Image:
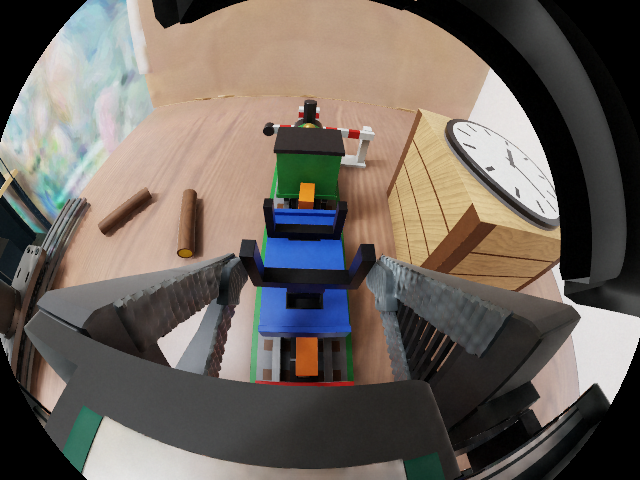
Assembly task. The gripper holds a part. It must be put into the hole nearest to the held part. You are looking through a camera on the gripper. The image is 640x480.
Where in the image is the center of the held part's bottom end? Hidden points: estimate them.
(305, 287)
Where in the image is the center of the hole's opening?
(304, 300)
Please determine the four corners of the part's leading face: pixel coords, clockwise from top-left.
(288, 280), (323, 281), (323, 294), (287, 293)
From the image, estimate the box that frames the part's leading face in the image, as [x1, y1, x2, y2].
[287, 280, 323, 294]
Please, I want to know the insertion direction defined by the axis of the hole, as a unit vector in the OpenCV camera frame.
[-0.09, 0.56, 0.82]
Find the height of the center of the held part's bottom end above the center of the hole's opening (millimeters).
22
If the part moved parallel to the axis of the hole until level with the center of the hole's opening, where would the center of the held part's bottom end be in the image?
(304, 300)
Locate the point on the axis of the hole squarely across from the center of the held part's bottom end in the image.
(305, 287)
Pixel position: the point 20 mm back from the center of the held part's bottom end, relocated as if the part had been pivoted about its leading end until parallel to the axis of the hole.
(307, 271)
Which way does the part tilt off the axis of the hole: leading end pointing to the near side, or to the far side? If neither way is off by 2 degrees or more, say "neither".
far side
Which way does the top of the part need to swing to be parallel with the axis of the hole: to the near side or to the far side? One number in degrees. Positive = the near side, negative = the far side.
-3.0
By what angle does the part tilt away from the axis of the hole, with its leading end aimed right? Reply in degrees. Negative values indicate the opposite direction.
0.5
